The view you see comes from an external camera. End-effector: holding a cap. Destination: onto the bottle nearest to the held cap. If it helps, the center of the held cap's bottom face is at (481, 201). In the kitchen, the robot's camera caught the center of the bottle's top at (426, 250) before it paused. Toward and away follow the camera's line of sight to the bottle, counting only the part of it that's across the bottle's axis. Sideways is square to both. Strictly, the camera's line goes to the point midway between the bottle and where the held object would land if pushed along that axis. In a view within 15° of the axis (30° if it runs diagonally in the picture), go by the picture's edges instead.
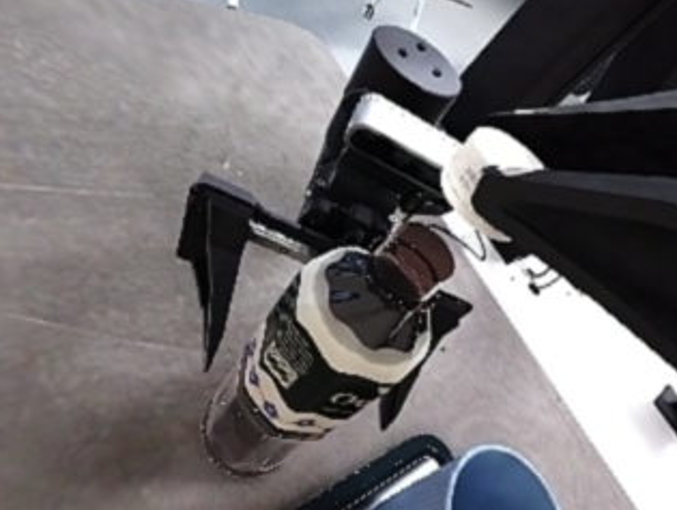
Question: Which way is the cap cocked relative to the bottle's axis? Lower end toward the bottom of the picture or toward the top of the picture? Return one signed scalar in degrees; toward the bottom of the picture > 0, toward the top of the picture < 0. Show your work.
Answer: Lower end at (481, 201)
10 mm back along its center line: (504, 177)
If it were straight, that would be at (505, 178)
The difference has a component of 0.5 px toward the top of the picture
At about 3.57 px/mm, that's 0.5 / 3.57 = 0.1 mm
Its tail end leans asin(0.1 / 10) = 1° that way, so its lower end points toward the bottom of the picture
=> 1
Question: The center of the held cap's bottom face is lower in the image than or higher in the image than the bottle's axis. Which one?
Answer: lower
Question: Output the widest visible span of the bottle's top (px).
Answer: 74 px
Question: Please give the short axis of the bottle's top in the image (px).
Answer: 43 px
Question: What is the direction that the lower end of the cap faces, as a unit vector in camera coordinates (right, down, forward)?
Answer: [-0.48, 0.54, 0.69]
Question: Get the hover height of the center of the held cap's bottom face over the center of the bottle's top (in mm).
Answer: 25.0 mm
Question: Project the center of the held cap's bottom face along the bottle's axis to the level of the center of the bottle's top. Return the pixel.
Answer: (431, 250)
